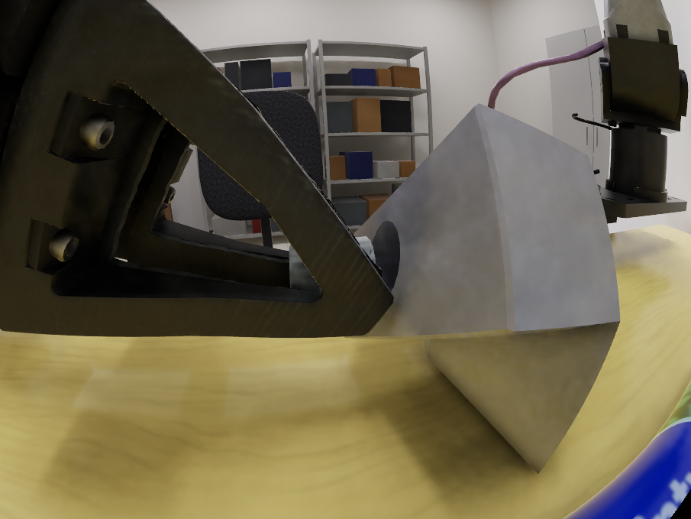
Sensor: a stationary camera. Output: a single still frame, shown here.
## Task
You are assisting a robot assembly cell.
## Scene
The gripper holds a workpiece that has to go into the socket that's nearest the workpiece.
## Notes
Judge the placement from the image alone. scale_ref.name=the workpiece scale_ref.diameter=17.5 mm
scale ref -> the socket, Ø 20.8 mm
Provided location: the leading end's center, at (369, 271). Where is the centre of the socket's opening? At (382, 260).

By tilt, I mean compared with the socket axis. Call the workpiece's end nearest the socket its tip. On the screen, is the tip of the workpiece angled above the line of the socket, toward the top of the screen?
Yes
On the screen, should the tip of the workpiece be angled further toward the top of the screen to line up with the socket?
No
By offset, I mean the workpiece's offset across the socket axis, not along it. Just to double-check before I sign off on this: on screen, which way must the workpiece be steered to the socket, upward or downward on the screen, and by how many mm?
Upward, 3.2 mm
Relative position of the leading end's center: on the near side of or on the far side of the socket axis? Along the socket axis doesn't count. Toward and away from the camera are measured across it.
near side
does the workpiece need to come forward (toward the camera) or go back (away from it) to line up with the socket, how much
back, 2.4 mm
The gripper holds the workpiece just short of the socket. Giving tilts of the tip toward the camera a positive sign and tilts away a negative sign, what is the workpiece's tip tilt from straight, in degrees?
+6.9°
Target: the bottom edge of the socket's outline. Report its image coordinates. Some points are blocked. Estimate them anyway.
(378, 300)
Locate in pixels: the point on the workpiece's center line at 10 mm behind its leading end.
(328, 273)
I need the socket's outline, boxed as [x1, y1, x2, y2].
[368, 220, 400, 301]
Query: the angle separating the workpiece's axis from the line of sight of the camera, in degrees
77.3°
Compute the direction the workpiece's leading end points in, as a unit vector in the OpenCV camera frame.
[1.00, -0.04, 0.03]
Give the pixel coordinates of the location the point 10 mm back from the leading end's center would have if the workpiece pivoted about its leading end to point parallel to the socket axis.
(329, 268)
